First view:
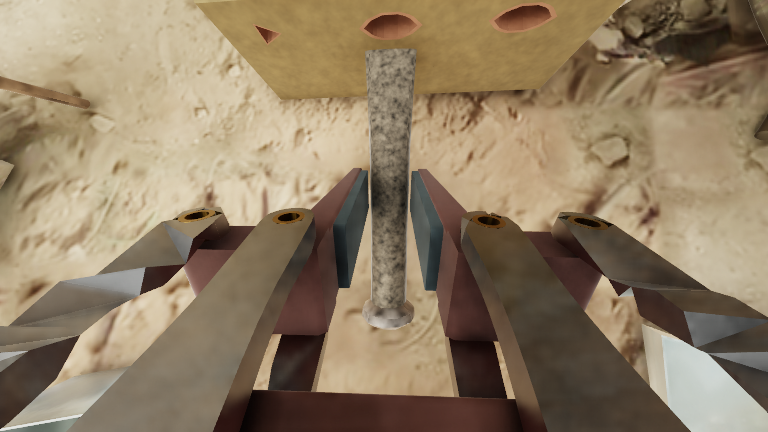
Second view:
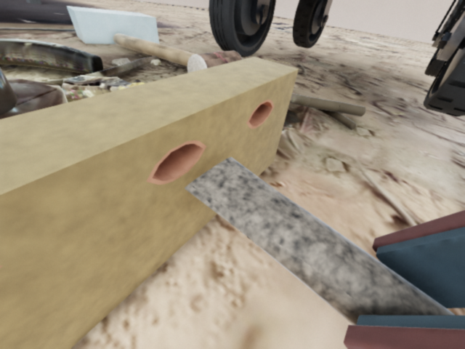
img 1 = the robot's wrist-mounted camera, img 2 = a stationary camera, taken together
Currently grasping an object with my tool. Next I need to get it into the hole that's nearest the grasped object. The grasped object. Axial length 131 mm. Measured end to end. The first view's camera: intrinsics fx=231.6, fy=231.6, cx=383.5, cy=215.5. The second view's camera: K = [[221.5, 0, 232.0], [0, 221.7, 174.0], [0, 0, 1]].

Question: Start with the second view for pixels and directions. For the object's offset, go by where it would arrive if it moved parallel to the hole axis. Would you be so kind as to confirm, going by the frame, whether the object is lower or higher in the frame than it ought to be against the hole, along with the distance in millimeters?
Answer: Higher, 2.8 mm
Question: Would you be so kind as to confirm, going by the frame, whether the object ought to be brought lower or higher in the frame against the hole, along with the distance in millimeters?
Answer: Lower, 2.8 mm
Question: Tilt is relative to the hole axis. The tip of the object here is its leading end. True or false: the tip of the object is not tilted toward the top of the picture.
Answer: False
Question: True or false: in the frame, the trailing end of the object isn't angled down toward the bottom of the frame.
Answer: False
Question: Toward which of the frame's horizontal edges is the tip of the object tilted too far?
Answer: Toward the top edge
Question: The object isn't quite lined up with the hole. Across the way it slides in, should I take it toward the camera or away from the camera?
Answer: away
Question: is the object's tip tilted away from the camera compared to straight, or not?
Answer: no
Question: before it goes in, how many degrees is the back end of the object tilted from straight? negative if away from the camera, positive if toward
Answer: -5.9°
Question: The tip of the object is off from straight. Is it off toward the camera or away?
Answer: toward
